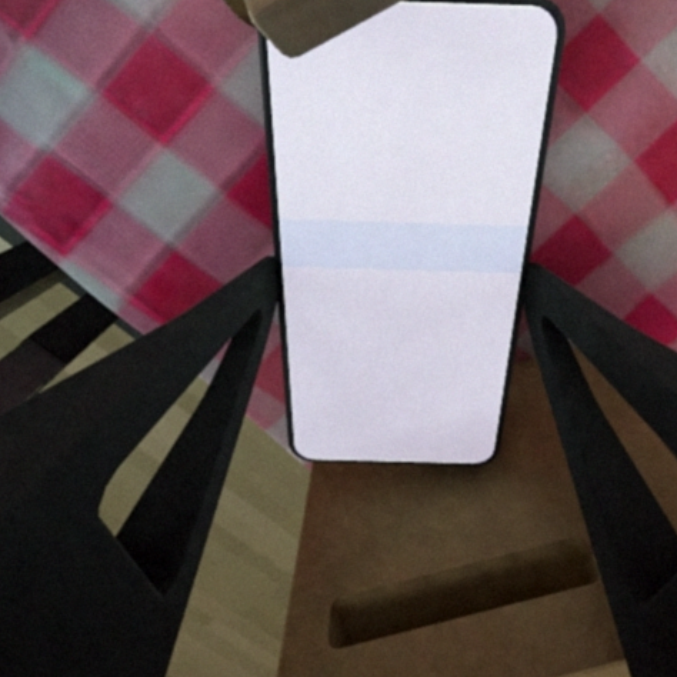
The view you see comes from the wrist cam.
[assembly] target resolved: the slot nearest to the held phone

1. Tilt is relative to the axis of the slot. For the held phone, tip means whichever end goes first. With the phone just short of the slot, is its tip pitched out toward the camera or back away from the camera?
Back away from the camera

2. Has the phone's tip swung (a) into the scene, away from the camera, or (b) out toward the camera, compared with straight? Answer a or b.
a

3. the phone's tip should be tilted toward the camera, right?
yes

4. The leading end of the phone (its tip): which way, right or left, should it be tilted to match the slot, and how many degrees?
Right, 13.6°

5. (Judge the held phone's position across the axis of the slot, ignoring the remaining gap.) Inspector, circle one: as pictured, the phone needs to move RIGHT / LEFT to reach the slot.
Right

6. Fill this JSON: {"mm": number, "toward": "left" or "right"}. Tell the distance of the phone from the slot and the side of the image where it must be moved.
{"mm": 9, "toward": "right"}

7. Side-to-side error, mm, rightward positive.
-9 mm

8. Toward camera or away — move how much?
35 mm toward the camera.

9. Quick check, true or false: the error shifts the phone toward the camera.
False

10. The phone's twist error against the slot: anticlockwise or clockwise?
The twist error is clockwise.

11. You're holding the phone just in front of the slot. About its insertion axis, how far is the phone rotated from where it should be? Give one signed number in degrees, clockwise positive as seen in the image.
+3.7°
